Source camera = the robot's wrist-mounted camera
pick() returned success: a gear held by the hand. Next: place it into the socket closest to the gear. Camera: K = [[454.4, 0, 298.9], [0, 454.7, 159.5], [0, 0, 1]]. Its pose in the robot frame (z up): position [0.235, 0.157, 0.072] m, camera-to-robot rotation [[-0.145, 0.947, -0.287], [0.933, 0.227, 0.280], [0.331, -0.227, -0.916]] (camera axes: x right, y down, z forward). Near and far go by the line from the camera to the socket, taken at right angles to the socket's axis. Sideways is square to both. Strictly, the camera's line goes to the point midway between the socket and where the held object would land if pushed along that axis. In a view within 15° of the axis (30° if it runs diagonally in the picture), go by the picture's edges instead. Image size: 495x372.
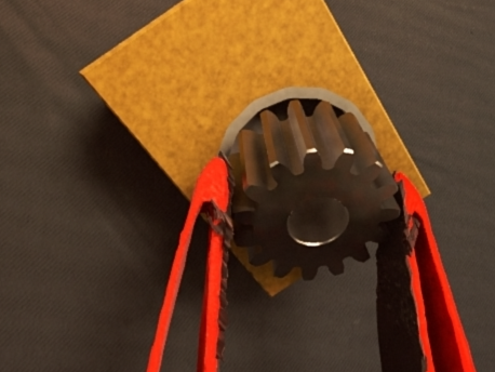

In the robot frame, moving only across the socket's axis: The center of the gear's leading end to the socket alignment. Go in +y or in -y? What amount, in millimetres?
+y, 1.9 mm

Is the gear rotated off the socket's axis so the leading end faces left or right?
right

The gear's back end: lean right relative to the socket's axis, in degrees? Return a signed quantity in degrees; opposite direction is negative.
-7

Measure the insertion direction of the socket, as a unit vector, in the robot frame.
[-0.57, 0.00, -0.82]

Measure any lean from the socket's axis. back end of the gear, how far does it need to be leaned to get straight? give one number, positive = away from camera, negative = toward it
-11°

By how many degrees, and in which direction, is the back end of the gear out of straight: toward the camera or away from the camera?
11°, away from the camera

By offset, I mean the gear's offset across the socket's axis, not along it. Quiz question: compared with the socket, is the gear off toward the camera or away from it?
Toward it

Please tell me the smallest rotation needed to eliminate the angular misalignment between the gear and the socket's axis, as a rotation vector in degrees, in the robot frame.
[2, -12, -1]

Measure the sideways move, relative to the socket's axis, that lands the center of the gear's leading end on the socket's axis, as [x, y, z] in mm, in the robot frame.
[2.8, 1.9, -1.9]
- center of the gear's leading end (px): [301, 164]
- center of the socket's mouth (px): [299, 167]
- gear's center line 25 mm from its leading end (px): [317, 220]
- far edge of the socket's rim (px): [328, 222]
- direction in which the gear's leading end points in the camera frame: [-0.16, -0.55, 0.82]
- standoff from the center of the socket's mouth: 6.6 mm
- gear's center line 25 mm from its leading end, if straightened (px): [321, 201]
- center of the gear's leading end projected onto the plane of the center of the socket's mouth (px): [297, 156]
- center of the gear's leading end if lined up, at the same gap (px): [303, 176]
